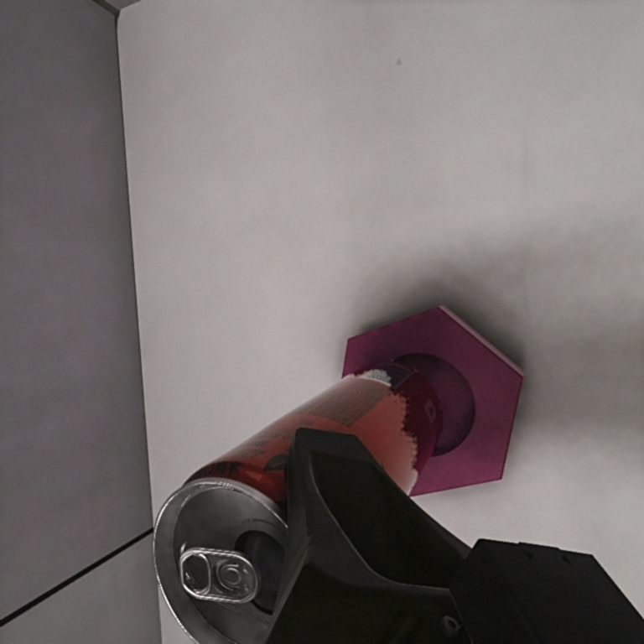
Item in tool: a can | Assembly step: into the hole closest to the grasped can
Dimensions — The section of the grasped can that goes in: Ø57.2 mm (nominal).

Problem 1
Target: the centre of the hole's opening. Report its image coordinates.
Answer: [420, 405]
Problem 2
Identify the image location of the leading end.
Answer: [393, 408]
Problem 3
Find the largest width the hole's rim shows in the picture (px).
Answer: 109
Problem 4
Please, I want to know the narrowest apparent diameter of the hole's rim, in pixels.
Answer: 100
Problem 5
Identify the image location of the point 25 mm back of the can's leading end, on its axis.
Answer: [378, 424]
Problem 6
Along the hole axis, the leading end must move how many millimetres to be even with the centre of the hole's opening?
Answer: 11.8 mm
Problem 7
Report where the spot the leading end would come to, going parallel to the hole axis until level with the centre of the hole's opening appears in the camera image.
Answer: [399, 404]
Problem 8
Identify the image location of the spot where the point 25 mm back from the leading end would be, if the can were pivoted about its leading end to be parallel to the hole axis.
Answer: [380, 420]
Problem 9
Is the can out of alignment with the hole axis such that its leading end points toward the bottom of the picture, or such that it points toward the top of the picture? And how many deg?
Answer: 4 deg up
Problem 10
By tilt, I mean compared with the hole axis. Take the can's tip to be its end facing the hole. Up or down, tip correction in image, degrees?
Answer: Down 4°
